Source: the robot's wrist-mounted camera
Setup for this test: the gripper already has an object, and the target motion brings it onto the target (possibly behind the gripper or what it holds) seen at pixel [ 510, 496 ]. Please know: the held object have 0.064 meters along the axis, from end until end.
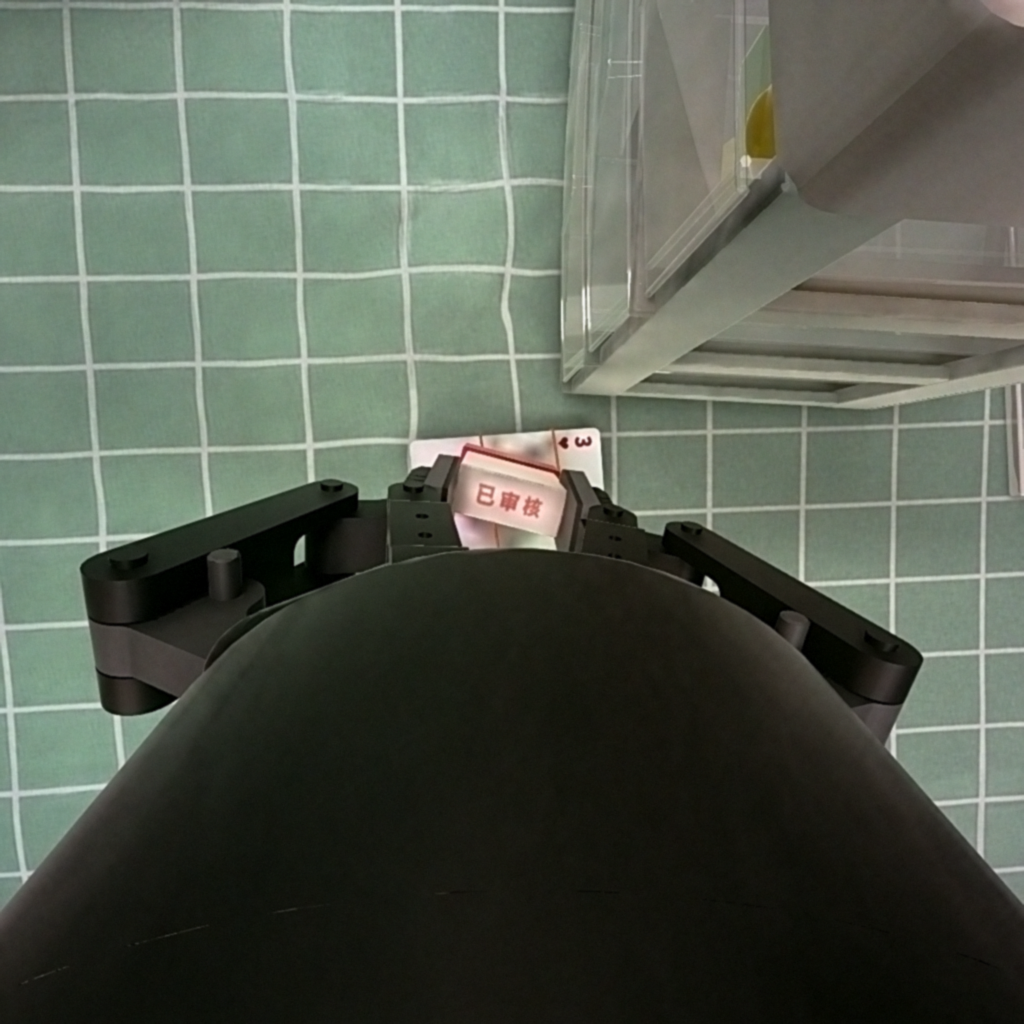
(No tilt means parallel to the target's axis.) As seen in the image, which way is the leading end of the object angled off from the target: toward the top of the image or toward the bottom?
top
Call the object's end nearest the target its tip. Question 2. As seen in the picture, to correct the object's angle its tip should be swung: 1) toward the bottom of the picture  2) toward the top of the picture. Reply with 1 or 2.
1
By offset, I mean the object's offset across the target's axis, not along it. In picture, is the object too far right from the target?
No
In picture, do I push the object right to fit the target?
Yes
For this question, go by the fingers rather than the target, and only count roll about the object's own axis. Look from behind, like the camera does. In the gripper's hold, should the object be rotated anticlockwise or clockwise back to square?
It should be rotated anticlockwise by 8 degrees.
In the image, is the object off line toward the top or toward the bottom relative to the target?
Toward the top
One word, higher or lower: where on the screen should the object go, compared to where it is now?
lower
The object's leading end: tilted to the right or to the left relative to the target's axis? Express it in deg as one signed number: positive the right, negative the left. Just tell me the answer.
1
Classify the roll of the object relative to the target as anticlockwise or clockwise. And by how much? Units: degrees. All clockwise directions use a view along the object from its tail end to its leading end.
clockwise, 19 degrees
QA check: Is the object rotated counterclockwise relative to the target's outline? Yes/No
No
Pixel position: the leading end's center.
(505, 474)
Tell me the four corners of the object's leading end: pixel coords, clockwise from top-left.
(466, 442), (554, 465), (543, 506), (455, 483)
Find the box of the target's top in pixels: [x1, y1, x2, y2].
[408, 424, 608, 569]
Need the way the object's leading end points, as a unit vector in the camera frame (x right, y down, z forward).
[-0.03, -0.19, 0.98]
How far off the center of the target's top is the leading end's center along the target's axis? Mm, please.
Hard to tell when looking along the axis: probably 0 to 25 mm. A side view would settle it.
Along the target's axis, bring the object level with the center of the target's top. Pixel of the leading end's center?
(503, 475)
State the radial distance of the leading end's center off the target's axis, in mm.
10.1 mm
